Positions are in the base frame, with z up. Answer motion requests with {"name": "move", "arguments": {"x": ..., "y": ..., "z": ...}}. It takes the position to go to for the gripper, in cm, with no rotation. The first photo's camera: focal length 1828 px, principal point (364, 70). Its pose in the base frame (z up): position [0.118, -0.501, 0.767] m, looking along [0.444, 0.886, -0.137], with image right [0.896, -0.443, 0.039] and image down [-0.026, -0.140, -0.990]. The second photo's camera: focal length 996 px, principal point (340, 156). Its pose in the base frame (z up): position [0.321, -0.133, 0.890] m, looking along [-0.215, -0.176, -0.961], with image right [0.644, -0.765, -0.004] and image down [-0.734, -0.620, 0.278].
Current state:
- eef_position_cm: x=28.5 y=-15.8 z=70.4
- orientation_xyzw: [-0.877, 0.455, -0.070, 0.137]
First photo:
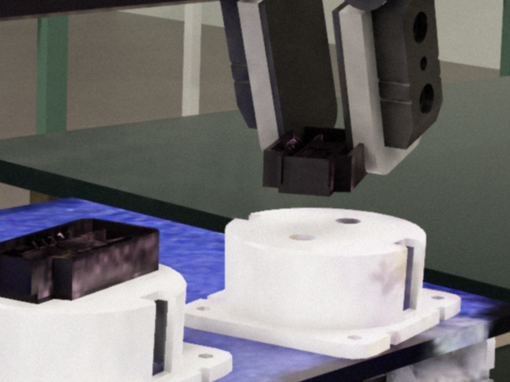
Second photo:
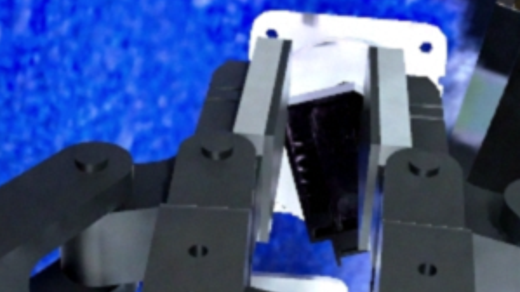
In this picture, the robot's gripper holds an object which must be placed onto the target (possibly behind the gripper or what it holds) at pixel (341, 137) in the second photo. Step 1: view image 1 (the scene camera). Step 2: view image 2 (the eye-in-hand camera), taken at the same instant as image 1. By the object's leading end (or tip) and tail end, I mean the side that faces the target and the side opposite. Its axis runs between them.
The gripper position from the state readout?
x=28.5 y=-15.8 z=70.4
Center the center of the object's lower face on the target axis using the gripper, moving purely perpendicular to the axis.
{"name": "move", "arguments": {"x": 28.8, "y": -15.6, "z": 70.4}}
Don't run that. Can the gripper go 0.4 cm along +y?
{"name": "move", "arguments": {"x": 28.5, "y": -15.4, "z": 70.4}}
